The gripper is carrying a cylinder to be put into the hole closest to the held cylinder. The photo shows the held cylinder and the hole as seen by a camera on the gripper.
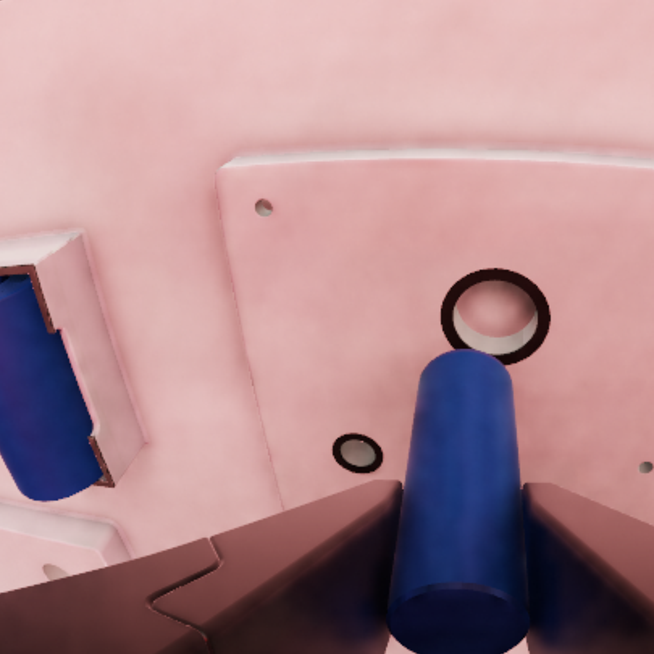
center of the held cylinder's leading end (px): (465, 388)
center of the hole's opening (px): (495, 319)
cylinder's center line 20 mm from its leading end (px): (463, 463)
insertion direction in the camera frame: [0.11, -0.57, 0.82]
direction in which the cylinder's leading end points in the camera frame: [0.05, -0.57, 0.82]
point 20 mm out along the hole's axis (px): (491, 372)
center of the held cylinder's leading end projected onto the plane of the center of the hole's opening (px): (473, 329)
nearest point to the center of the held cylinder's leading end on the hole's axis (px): (491, 377)
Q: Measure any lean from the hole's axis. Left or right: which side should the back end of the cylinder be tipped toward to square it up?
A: Left
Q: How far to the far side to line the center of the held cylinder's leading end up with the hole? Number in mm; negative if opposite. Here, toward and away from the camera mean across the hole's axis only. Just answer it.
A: -3
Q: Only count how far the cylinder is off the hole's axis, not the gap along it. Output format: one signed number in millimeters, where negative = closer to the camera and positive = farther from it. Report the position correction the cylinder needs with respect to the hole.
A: -3
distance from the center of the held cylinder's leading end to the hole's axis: 5 mm
